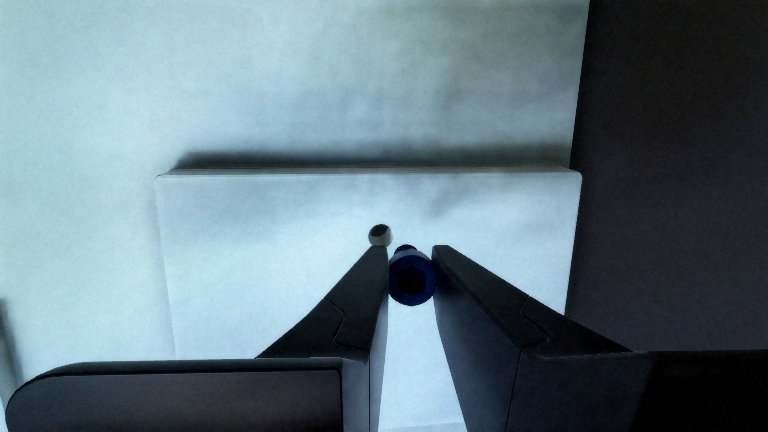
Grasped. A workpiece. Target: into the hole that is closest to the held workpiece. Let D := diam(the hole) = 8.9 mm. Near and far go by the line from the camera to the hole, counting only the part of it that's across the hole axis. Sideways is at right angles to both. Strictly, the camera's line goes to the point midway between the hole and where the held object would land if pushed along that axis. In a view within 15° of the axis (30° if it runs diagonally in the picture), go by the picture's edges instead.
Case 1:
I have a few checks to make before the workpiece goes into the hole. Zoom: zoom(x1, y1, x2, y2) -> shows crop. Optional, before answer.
zoom(350, 210, 460, 320)
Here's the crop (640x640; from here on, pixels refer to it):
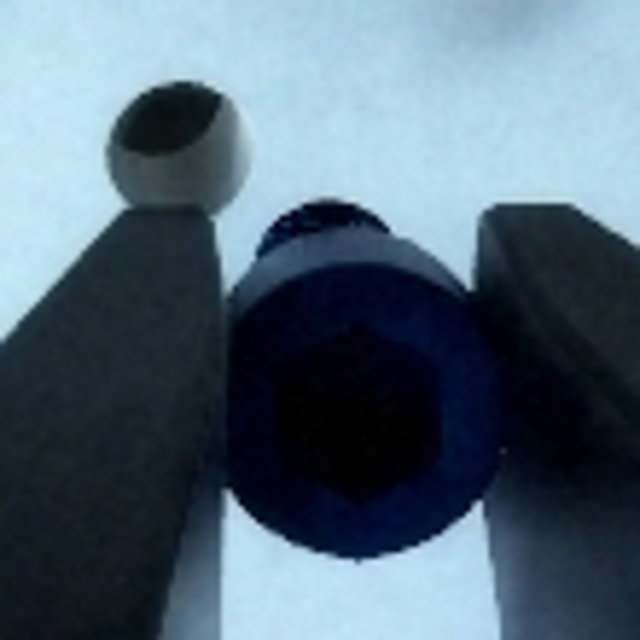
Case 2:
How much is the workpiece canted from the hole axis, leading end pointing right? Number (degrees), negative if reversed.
4
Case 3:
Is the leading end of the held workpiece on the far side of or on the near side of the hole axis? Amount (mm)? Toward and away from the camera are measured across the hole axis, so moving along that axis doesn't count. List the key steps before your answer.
Leading end at (327, 273), hole at (181, 153)
Gap along the axis ≈ 20.7 mm
Pushed straight in, it lands at (268, 158)
Its miss has a component of 40.8 px to the far side
Scale that way ≈ 15.29 px/mm
Offset = 40.8 / 15.29 = 2.7 mm
Final answer: 2.7 mm to the far side
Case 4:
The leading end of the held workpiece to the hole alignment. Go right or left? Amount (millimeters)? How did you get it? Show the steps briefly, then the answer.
Leading end at (327, 273), hole at (181, 153)
Gap along the axis ≈ 20.7 mm
Pushed straight in, it lands at (268, 158)
Its miss has a component of 77.4 px right
Scale that way ≈ 16.17 px/mm
Offset = 77.4 / 16.17 = 4.8 mm
Final answer: 4.8 mm left
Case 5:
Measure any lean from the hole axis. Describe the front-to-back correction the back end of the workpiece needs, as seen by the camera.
Leaning away from the camera
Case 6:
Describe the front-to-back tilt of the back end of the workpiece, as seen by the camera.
Leaning toward the camera
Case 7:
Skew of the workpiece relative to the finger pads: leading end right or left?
right
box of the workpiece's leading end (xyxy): [249, 197, 405, 350]
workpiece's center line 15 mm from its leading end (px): (342, 339)
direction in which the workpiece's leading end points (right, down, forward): [0.01, -0.11, 0.99]
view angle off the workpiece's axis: 12°
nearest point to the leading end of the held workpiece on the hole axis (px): (227, 268)
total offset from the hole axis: 5.5 mm
